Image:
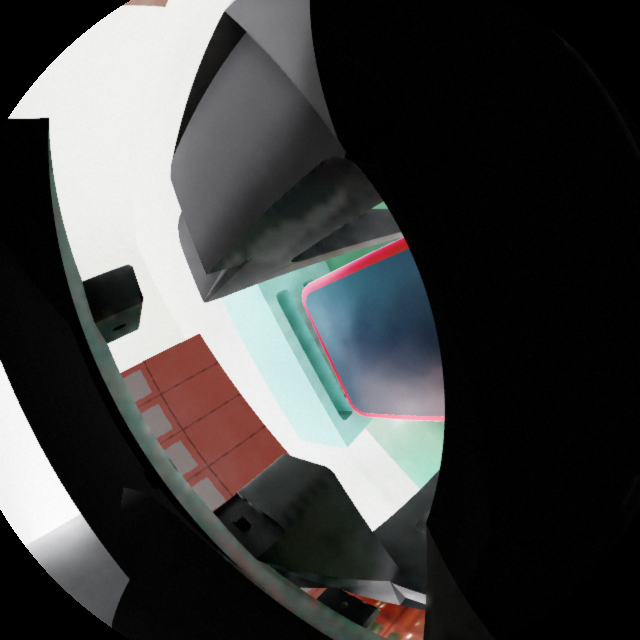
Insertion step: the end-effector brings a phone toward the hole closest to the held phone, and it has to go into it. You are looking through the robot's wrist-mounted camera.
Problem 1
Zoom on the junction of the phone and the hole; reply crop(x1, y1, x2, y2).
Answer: crop(210, 230, 480, 500)
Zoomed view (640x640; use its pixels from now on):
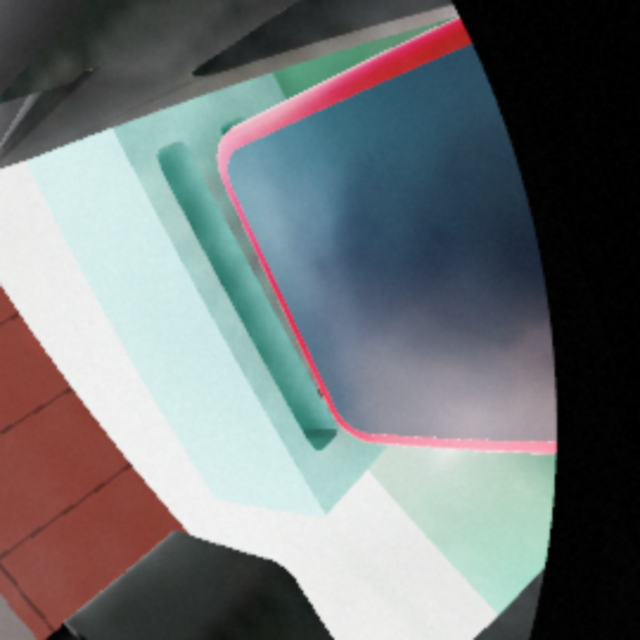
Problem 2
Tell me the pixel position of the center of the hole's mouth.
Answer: (250, 302)
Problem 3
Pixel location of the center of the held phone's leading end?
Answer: (286, 296)
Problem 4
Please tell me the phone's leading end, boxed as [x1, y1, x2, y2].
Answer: [210, 152, 353, 428]
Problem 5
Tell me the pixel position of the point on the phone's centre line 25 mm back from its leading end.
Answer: (363, 285)
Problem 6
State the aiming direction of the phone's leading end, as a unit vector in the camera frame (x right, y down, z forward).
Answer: [-0.62, 0.19, 0.76]
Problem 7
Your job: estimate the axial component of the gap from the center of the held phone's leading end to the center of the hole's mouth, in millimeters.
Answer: 5.0
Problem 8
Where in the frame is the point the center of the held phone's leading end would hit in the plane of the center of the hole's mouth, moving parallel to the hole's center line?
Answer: (273, 300)
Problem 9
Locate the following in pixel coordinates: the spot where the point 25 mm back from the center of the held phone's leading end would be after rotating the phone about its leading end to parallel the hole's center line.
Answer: (361, 276)
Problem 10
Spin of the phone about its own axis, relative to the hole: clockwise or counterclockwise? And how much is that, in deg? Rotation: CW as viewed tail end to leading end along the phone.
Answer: 0°
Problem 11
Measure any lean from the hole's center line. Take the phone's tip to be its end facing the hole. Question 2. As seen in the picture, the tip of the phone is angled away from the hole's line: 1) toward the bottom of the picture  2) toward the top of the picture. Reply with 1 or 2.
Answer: 2
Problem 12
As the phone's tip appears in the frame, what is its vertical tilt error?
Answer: Tip tilted up
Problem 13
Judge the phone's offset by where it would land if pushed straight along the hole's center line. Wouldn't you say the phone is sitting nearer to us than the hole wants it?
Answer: No
